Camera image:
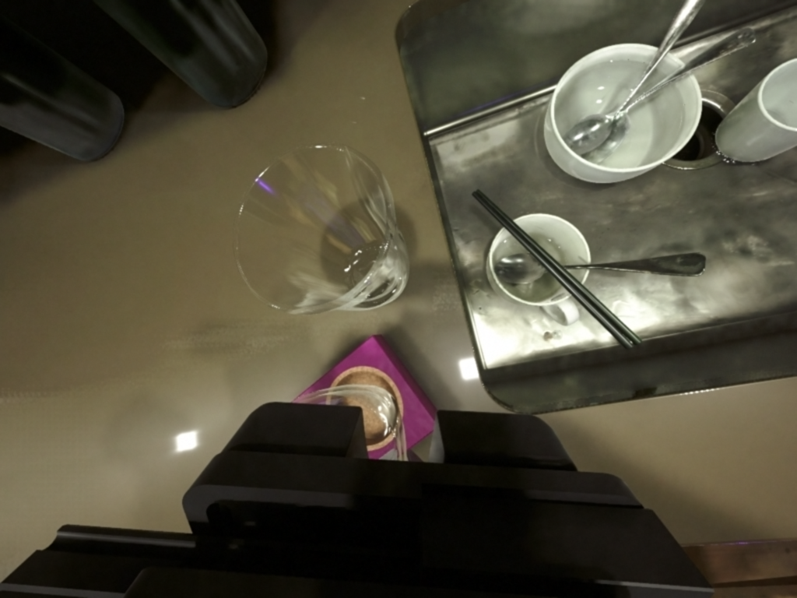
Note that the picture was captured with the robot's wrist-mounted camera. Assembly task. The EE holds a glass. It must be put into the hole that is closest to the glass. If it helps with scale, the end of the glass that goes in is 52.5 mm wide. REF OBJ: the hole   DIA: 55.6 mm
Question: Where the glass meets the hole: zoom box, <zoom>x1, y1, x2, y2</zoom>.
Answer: <zoom>290, 360, 430, 500</zoom>
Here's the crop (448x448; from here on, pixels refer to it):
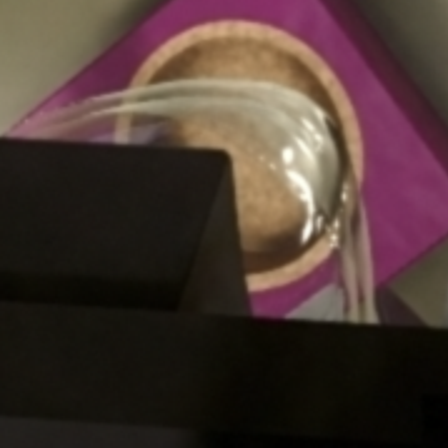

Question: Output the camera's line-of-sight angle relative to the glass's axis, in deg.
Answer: 25 deg

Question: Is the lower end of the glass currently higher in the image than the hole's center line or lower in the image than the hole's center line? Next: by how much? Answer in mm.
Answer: lower, 4 mm

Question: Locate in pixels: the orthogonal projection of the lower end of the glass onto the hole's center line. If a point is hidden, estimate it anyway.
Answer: [232, 154]

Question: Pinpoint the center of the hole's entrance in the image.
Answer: [234, 153]

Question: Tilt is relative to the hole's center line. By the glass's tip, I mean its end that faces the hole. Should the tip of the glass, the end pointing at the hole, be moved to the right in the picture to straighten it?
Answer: Yes

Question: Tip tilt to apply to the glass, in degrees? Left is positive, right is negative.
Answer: -3°

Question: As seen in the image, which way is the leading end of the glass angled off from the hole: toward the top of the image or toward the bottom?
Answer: top

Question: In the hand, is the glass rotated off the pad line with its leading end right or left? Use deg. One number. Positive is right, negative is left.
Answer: 7

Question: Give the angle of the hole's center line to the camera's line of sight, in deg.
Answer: 25 deg

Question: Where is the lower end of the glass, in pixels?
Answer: [258, 175]

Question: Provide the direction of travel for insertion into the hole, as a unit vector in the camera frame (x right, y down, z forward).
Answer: [0.22, 0.11, 0.97]

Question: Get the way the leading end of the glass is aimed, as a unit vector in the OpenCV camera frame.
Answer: [0.16, 0.06, 0.98]
